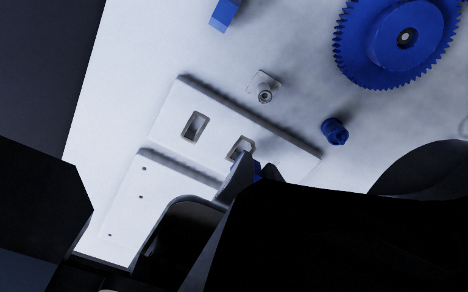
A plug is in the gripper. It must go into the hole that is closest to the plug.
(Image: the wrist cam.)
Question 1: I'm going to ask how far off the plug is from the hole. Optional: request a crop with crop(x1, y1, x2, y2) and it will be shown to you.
crop(190, 110, 290, 210)
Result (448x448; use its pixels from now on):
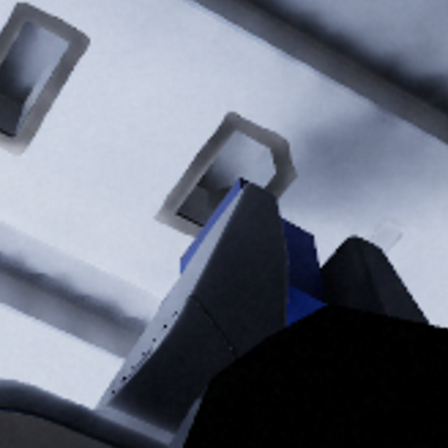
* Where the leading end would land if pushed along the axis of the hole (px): (230, 176)
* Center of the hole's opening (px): (231, 186)

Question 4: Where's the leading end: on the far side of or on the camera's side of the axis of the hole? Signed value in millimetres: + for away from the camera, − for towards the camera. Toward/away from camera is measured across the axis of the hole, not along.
-2.0

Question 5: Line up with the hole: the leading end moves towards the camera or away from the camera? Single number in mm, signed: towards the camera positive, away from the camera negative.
-2.0
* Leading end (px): (232, 230)
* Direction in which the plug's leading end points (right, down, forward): [-0.01, -0.48, 0.88]
